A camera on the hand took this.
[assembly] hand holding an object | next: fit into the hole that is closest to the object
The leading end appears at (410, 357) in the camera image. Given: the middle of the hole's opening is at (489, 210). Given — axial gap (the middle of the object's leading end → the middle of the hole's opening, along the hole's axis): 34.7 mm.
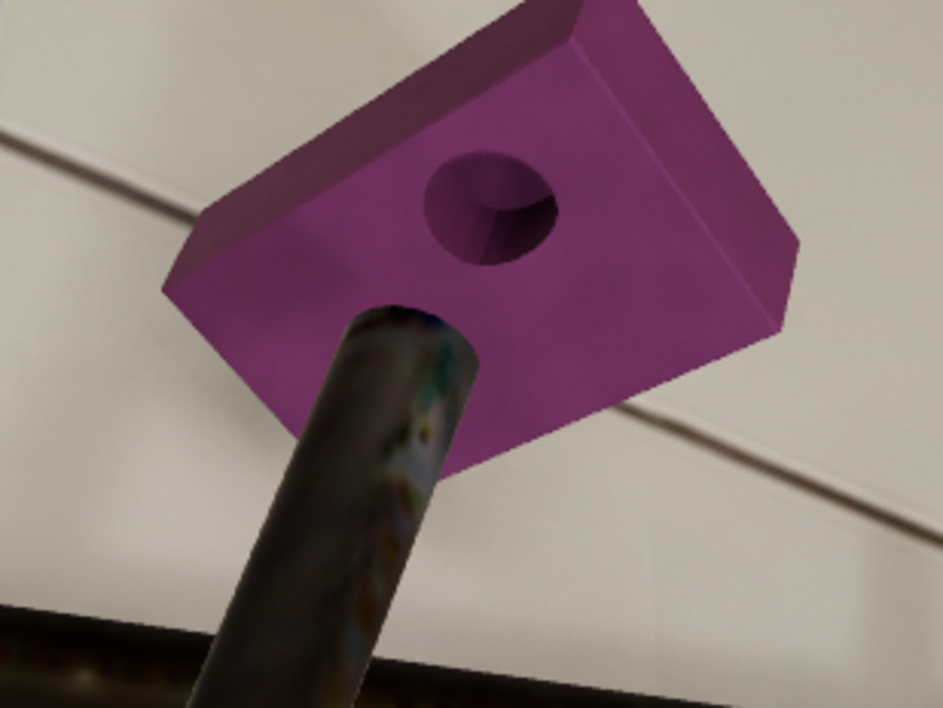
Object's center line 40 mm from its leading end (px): (314, 597)
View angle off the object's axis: 48.5°
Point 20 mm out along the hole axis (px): (457, 297)
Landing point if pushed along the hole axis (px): (470, 201)

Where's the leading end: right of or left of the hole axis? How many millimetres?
Left, 3.0 mm

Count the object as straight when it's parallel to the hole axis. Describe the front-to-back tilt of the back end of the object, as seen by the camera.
Leaning away from the camera

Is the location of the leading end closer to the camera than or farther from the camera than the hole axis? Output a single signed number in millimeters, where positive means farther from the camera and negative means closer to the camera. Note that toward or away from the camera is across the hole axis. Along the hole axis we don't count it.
-0.3
